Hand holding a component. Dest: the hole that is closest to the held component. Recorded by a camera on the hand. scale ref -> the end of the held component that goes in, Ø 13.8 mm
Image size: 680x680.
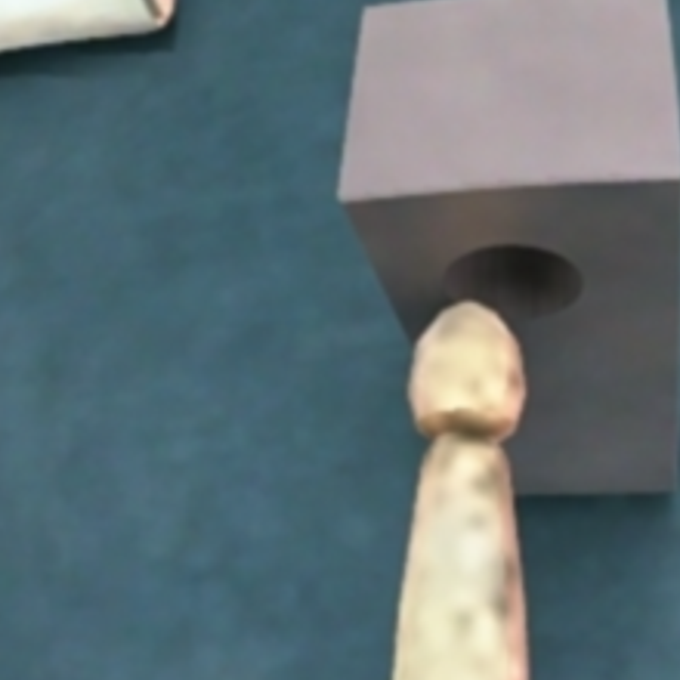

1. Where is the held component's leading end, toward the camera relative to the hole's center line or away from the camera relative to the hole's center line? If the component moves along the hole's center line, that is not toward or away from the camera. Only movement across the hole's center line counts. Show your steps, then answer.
Leading end at (468,305), hole at (512,284)
Gap along the axis ≈ 1.4 mm
Pushed straight in, it lands at (469,296)
Its miss has a component of 13.2 px away from the camera
Scale that way ≈ 4.31 px/mm
Offset = 13.2 / 4.31 = 3.1 mm
=> Away
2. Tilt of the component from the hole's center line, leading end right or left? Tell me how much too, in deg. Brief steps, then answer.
Leading end at (468,305)
30 mm back along its center line: (463,542)
If it were straight, that would be at (459,536)
The difference has a component of 4.1 px right
At about 8.88 px/mm, that's 4.1 / 8.88 = 0.5 mm
Its rear end leans asin(0.5 / 30) = 1° that way, so its leading end points left
=> Left, 1°
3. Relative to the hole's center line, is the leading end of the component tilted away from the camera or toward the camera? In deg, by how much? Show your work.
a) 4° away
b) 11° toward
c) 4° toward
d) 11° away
If it were straight, the component would be seen about 59° from end-on
It's seen about 63° from end-on
Its rear end leans 63 - 59 = 4° away from the camera, so its leading end points toward the camera
=> c
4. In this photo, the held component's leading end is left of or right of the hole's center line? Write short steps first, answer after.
Leading end at (468,305), hole at (512,284)
Gap along the axis ≈ 1.4 mm
Pushed straight in, it lands at (469,296)
Its miss has a component of 43.2 px left
Scale that way ≈ 8.25 px/mm
Offset = 43.2 / 8.25 = 5.2 mm
=> Left
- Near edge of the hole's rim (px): (515,244)
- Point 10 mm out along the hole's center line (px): (511,356)
